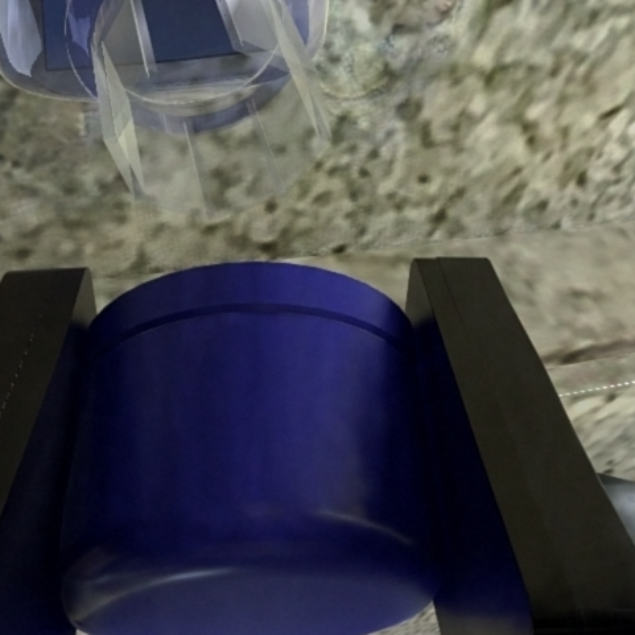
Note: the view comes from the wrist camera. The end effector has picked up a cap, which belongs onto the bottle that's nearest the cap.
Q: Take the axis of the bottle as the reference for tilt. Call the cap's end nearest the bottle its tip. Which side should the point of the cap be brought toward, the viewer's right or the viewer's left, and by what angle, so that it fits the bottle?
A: The viewer's left, 13°
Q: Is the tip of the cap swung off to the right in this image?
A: Yes.
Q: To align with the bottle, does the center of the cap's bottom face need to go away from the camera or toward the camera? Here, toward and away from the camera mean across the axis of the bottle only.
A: Toward
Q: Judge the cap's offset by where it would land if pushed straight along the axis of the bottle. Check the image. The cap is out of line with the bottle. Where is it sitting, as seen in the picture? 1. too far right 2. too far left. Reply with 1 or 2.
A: 2
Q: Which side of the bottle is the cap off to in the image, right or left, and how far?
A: Left, 3 mm
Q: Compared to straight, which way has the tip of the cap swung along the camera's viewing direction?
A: Toward the camera
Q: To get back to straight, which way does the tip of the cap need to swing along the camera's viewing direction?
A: Away from the camera
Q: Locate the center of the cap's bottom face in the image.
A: x=252, y=360
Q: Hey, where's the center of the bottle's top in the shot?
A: x=224, y=139
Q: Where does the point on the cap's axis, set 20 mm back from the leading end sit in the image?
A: x=253, y=584
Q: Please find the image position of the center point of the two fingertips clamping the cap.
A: x=252, y=355
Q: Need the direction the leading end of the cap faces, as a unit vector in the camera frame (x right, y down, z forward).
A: [-0.07, -0.76, 0.65]
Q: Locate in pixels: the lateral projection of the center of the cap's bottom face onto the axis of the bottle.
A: x=278, y=320
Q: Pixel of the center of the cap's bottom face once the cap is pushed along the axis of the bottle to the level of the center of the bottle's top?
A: x=205, y=179
